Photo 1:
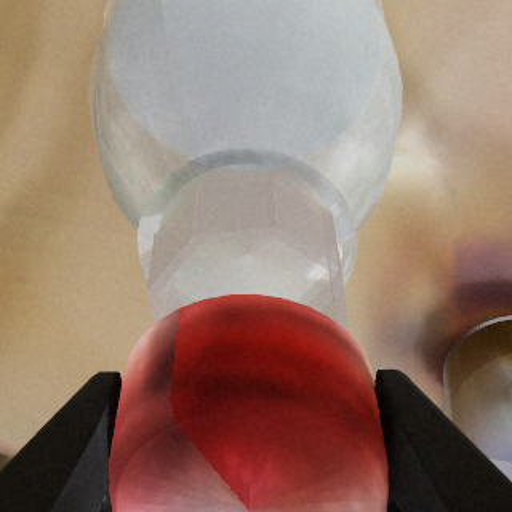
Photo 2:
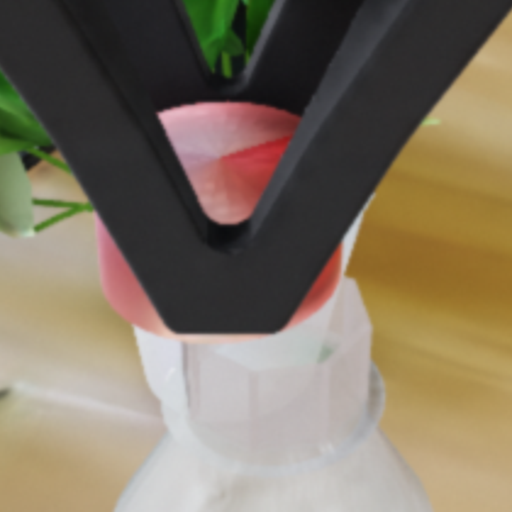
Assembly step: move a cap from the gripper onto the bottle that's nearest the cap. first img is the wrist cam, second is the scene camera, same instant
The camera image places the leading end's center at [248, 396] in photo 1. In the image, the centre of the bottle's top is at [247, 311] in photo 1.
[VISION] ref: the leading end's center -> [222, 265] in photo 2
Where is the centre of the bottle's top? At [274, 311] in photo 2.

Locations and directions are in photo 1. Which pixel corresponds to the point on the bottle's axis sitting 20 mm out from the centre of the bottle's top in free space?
[250, 425]
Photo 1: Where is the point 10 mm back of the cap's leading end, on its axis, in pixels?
[249, 458]
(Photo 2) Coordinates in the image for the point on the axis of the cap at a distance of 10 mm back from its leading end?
[220, 204]
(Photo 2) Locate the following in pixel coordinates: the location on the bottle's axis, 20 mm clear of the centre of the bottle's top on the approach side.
[275, 192]
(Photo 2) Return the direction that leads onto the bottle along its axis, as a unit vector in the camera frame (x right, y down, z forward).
[-0.03, 0.86, 0.51]
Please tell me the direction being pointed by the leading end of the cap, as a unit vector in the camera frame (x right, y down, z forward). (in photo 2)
[-0.03, 0.86, 0.51]
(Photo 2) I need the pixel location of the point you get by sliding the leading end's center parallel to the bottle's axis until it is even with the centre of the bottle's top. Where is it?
[223, 312]
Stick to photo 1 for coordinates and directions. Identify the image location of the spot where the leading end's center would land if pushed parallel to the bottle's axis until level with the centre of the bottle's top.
[247, 353]
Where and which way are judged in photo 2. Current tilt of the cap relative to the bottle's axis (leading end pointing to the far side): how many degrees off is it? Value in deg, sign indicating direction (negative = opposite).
-0.1
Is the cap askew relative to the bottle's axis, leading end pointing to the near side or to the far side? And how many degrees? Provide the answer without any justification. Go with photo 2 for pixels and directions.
0.1° to the near side
